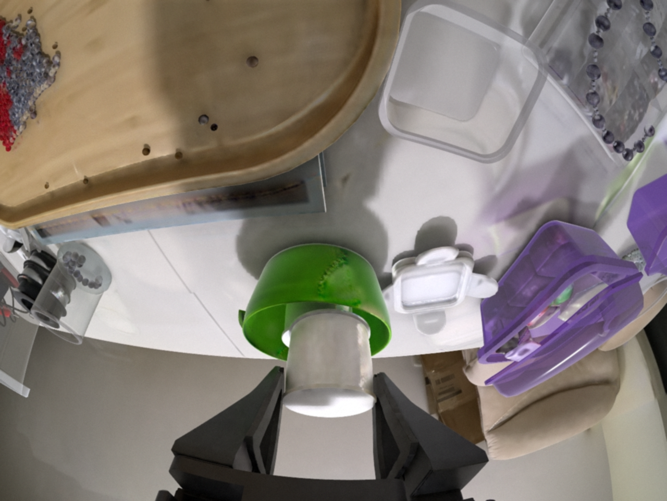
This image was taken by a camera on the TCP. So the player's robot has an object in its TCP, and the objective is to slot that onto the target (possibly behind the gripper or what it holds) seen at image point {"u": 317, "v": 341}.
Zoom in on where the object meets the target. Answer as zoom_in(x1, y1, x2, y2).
zoom_in(250, 270, 430, 450)
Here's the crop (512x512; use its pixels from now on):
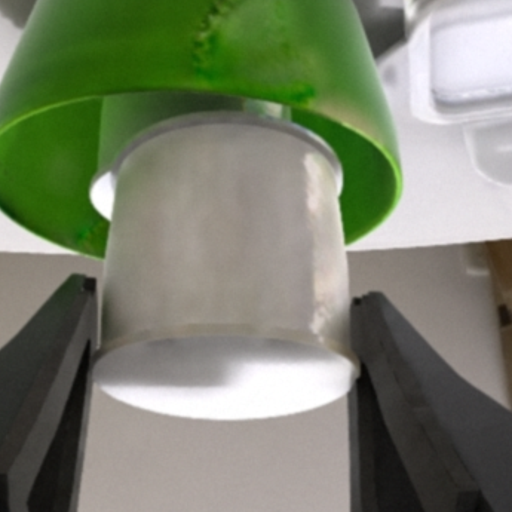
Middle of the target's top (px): [192, 204]
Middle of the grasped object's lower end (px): [226, 179]
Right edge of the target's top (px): [297, 206]
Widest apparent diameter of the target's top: 207 px
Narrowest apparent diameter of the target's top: 86 px
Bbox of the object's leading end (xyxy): [111, 109, 341, 235]
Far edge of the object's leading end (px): [223, 235]
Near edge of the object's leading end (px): [230, 108]
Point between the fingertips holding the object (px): [225, 307]
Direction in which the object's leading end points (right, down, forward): [0.00, -0.65, 0.76]
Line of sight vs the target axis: 65.4°
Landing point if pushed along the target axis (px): [226, 163]
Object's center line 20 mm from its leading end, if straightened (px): [225, 267]

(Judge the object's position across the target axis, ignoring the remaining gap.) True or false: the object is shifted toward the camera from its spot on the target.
True

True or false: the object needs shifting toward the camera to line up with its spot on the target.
False

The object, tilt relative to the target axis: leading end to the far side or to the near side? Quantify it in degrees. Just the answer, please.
6.9° to the far side

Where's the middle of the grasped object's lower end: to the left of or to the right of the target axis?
Right

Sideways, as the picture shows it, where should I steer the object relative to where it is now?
Further left
